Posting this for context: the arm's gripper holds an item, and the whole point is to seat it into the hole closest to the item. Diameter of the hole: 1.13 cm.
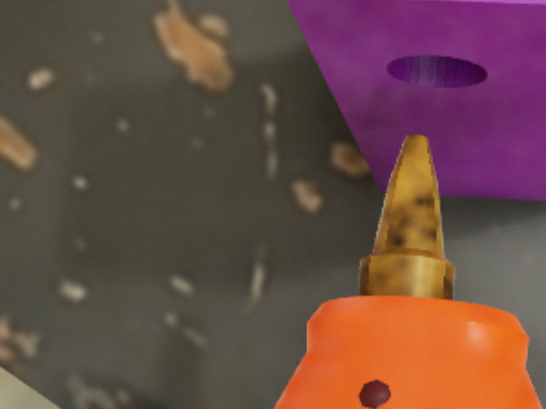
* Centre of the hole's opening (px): (436,72)
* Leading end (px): (416,138)
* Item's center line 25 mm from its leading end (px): (400,370)
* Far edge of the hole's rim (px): (435,87)
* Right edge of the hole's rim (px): (487,76)
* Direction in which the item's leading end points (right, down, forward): [0.08, -0.98, 0.21]
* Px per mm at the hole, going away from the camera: 2.8
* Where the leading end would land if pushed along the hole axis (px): (423,60)
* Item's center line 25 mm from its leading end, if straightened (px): (397,372)
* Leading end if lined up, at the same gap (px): (430,148)

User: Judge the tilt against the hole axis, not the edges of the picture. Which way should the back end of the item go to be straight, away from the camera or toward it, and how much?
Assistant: Away from the camera, 5 degrees.

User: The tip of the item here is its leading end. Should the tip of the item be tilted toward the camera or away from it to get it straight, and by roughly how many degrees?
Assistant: Toward the camera, 5°

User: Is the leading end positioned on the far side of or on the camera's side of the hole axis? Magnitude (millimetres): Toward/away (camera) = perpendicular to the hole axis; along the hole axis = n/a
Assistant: Camera's side, 3.8 mm
